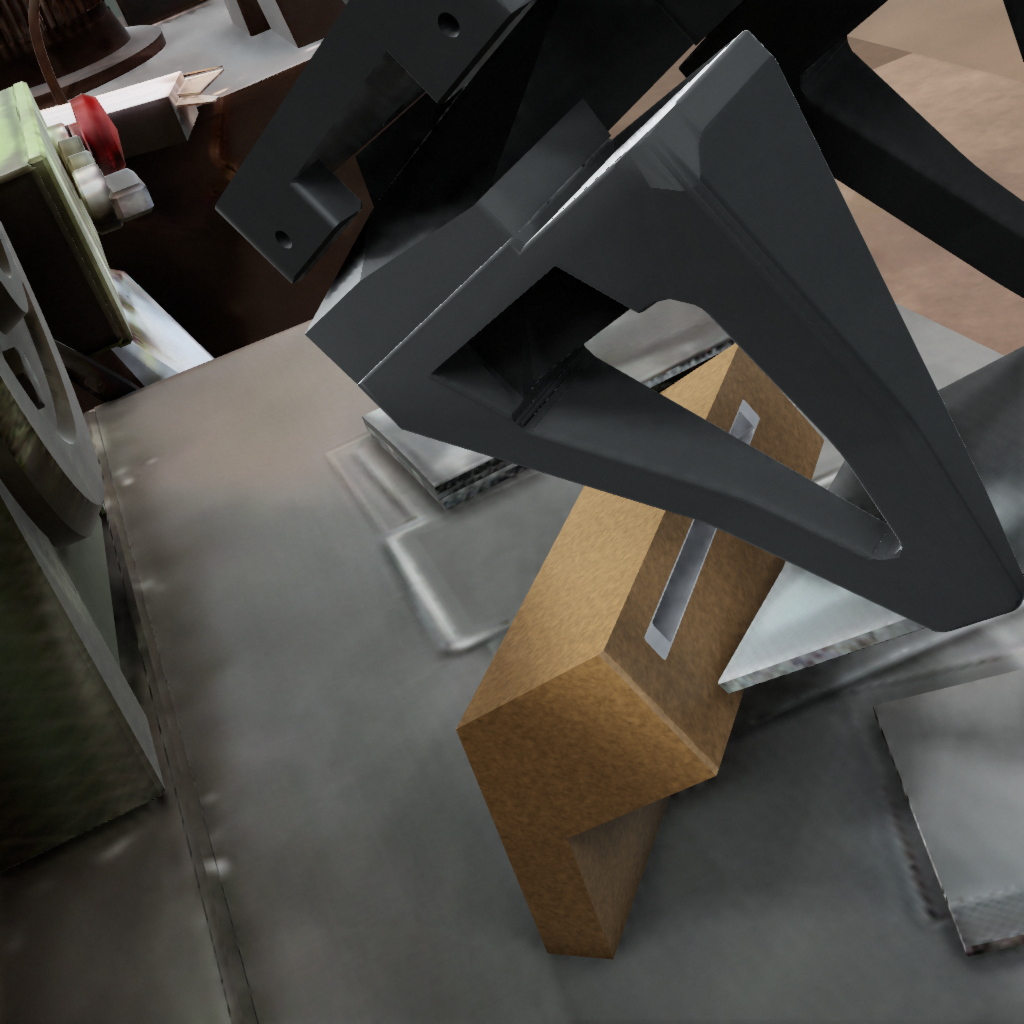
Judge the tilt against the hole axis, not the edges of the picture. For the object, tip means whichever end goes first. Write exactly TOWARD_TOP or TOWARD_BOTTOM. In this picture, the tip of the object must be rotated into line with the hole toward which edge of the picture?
TOWARD_BOTTOM
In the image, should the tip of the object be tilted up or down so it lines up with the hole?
down
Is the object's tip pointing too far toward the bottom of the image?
No
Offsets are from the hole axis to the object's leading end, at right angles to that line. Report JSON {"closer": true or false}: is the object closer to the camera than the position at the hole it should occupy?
{"closer": false}
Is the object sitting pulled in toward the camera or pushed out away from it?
Pushed out away from the camera, 3.7 mm.
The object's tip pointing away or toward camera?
away
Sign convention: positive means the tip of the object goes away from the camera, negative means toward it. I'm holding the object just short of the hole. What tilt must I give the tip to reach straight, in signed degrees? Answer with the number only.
-17
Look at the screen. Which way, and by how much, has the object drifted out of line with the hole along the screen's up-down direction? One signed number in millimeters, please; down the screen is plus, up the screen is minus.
+12.7 mm
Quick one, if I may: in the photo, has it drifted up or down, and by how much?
Down, 12.7 mm
